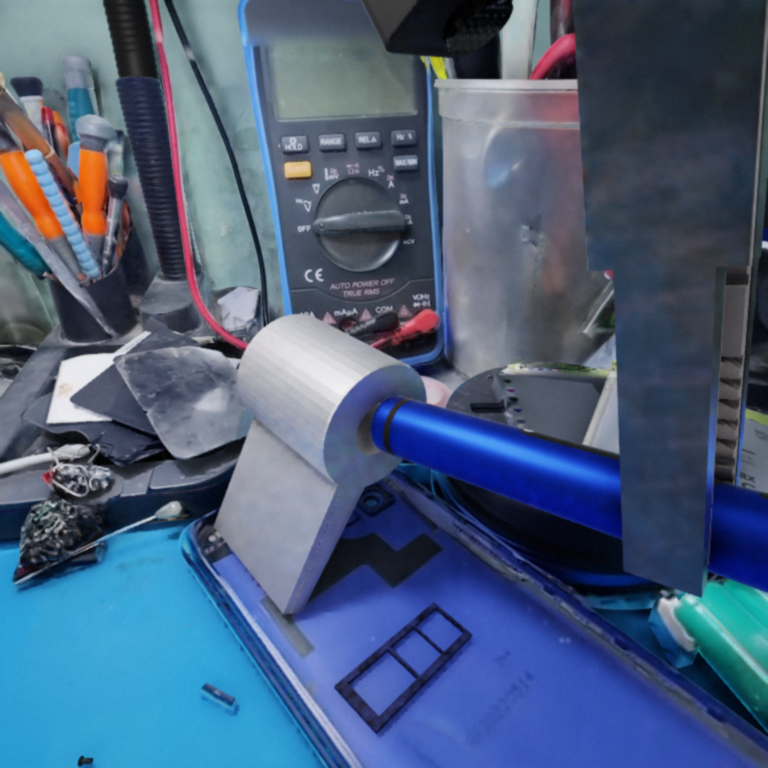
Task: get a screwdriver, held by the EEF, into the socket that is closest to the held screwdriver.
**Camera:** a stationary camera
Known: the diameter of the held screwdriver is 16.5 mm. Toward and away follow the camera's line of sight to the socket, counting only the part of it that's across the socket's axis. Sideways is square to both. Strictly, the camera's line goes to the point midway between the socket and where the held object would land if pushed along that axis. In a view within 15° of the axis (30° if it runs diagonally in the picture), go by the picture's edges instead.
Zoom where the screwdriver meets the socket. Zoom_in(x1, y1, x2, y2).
zoom_in(290, 270, 620, 600)
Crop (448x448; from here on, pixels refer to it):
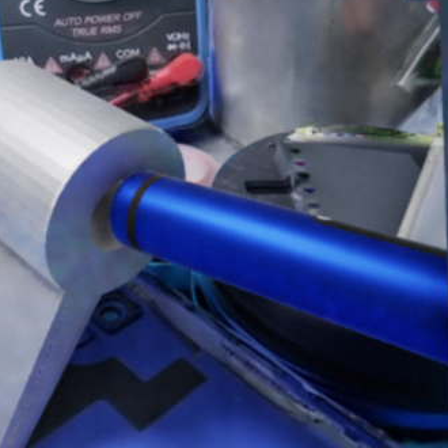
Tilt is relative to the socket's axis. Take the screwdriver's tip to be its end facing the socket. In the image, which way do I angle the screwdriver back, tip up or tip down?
Tip up
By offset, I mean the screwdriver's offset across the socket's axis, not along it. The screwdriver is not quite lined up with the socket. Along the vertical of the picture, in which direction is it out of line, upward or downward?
Upward
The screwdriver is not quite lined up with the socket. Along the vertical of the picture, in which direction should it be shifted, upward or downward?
Downward
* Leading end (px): [131, 206]
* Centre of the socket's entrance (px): [120, 215]
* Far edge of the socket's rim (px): [141, 227]
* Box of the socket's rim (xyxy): [89, 178, 150, 251]
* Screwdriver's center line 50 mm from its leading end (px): [361, 279]
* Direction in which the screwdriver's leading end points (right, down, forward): [-0.74, -0.19, 0.64]
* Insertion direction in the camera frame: [-0.66, -0.38, 0.64]
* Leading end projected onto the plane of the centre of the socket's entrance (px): [124, 202]
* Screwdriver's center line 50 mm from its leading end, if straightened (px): [336, 338]
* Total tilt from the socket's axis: 12.0 degrees
